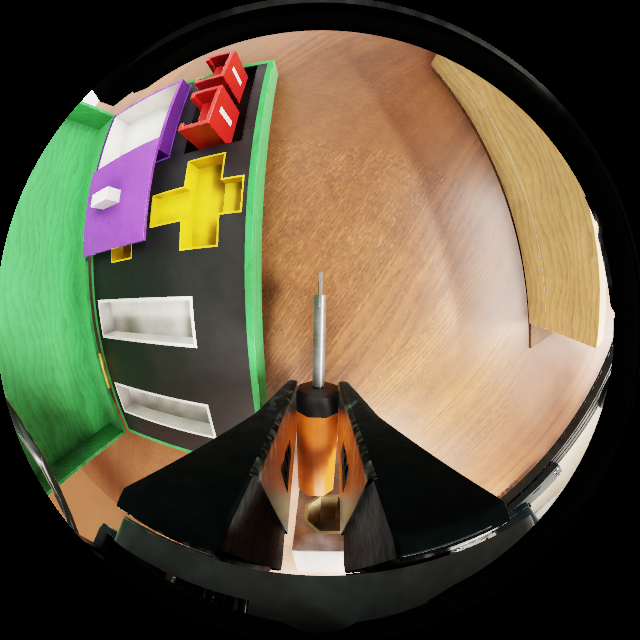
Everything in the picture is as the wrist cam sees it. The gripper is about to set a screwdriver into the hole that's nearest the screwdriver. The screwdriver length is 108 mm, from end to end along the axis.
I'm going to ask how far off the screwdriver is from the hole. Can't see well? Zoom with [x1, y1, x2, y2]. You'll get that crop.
[230, 380, 410, 560]
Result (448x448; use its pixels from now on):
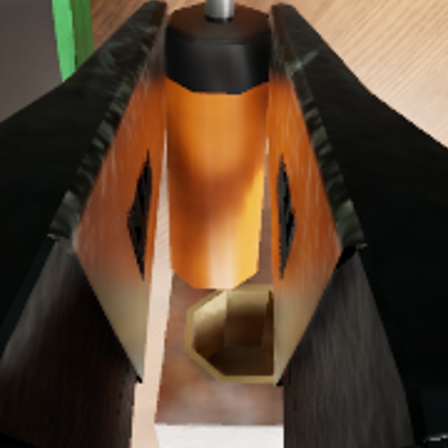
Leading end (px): (214, 262)
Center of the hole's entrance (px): (247, 331)
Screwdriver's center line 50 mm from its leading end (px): (218, 69)
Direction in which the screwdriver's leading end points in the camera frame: [-0.02, 1.00, 0.07]
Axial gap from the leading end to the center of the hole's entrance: 2.4 mm
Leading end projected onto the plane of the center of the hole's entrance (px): (213, 268)
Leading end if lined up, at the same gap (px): (248, 326)
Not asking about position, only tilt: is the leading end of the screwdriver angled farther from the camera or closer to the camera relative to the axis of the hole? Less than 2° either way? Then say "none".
Closer
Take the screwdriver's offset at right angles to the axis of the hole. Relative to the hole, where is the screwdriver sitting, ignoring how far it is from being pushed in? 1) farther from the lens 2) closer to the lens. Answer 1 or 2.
1
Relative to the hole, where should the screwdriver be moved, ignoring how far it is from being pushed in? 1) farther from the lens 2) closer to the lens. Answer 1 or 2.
2
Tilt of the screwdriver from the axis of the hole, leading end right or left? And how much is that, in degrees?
0°
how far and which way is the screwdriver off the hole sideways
7.6 mm left
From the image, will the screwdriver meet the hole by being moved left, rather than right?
No
